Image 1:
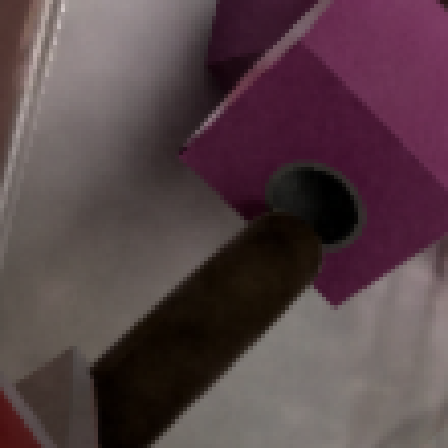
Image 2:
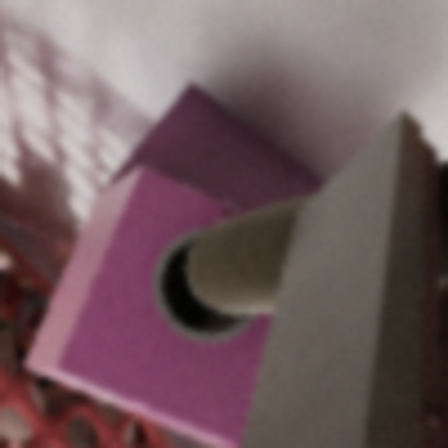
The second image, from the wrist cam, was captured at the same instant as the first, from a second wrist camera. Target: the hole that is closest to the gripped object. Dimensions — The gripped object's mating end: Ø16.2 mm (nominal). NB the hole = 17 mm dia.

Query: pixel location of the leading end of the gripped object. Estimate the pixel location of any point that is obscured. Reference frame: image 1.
[291, 242]
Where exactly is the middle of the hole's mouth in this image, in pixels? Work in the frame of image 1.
[314, 207]
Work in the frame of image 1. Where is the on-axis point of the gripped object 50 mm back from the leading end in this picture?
[129, 397]
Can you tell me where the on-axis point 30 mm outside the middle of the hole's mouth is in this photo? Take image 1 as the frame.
[257, 298]
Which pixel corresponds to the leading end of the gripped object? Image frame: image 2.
[224, 269]
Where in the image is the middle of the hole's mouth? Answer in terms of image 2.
[209, 285]
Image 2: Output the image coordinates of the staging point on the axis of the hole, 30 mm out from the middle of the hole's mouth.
[253, 277]
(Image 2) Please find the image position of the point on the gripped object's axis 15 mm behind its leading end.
[262, 261]
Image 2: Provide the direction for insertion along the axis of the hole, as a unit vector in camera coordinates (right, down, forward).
[-0.23, 0.26, 0.94]
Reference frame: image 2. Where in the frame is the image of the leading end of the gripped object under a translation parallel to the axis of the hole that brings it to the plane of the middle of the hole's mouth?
[211, 272]
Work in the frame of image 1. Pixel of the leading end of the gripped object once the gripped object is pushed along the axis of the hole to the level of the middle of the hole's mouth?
[309, 215]
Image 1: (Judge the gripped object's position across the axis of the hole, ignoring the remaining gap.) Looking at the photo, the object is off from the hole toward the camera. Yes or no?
No
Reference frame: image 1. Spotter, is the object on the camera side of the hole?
No
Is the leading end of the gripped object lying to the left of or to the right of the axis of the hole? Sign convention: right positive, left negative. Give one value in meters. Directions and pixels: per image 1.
-0.0001
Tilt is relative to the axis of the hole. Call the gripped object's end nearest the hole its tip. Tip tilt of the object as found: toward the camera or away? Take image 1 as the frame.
As found, the tip is tilted 3° toward the camera.
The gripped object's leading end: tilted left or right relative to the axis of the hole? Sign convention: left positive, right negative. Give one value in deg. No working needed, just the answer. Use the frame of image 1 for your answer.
-10
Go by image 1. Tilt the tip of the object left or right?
Left
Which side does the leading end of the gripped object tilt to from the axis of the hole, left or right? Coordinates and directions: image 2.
left
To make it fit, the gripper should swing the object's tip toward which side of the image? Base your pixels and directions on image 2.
Right
